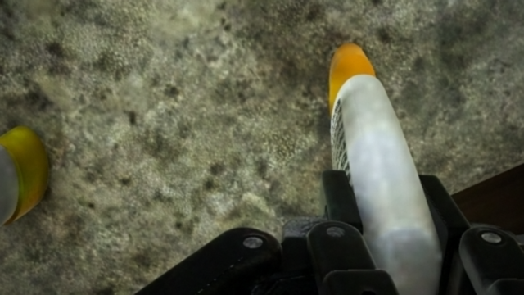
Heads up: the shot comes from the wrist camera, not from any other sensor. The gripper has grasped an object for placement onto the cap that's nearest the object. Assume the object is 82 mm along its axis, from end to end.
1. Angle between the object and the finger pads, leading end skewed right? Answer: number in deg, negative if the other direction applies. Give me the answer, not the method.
-0.4

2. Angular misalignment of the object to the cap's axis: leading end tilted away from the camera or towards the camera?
Towards

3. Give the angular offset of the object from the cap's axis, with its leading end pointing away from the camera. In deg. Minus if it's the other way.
-12.7

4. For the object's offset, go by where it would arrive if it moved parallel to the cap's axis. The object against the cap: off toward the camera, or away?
toward the camera
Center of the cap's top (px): x=353, y=99
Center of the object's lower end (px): x=358, y=121
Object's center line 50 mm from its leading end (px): x=377, y=208
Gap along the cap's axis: 35.9 mm
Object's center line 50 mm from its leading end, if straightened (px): x=371, y=176
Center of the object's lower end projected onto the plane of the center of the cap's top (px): x=352, y=95
